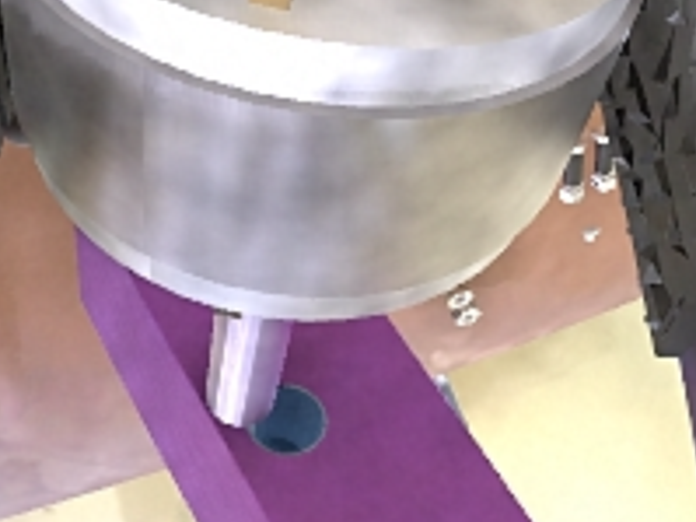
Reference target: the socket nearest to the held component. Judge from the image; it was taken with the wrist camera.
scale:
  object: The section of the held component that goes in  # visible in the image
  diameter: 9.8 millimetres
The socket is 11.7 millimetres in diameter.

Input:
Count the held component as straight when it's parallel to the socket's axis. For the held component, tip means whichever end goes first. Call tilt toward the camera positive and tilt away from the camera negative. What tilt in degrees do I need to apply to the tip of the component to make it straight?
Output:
+4°
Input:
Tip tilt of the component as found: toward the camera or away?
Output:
As found, the tip is tilted 4° away from the camera.
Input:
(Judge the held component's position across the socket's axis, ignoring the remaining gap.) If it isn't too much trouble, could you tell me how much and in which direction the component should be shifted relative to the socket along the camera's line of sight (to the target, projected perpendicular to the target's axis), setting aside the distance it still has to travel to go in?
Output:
2.9 mm away from the camera
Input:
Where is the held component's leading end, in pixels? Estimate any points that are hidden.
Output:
(240, 395)
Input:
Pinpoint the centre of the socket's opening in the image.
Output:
(286, 419)
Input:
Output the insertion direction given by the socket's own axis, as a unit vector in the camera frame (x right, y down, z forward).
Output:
[-0.09, 0.66, 0.75]
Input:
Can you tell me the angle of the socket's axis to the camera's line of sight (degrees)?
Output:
30°
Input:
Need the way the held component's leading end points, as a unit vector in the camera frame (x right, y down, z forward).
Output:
[-0.09, 0.60, 0.79]
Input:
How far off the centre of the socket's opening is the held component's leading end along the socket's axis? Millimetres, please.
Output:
9.2 mm
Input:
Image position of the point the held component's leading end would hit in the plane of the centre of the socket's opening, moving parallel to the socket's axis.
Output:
(236, 426)
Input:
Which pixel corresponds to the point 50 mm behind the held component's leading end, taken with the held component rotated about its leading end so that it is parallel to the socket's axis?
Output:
(277, 155)
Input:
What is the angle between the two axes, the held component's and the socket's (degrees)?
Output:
4°
